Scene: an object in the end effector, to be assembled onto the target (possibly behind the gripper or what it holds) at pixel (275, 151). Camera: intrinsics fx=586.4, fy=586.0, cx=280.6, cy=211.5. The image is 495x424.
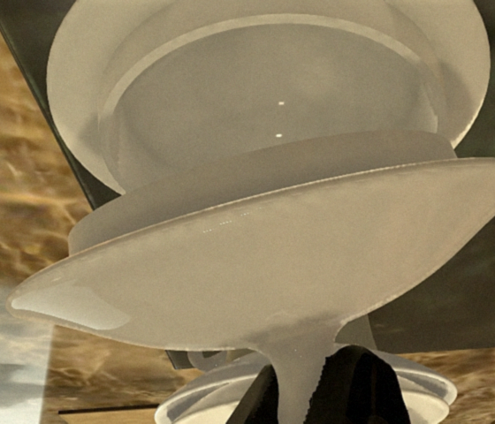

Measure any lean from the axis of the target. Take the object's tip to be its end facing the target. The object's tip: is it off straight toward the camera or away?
Toward, by 21°.

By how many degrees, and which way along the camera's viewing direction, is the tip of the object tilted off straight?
21° toward the camera

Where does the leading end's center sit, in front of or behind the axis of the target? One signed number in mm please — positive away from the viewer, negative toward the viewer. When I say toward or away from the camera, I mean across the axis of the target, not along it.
-4

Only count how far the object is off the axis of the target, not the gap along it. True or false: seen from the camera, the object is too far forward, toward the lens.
True

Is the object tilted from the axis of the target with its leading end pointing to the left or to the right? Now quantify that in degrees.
Left, 9°

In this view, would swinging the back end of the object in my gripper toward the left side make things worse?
No
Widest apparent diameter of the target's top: 347 px
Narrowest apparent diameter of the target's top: 222 px
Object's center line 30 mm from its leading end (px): x=301, y=353
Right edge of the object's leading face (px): x=445, y=160
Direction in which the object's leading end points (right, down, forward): [-0.24, -0.95, 0.19]
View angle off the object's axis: 78°
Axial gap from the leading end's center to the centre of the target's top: 16 mm
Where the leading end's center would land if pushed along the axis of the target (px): x=260, y=140
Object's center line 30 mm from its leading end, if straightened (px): x=275, y=348
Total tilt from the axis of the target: 23°
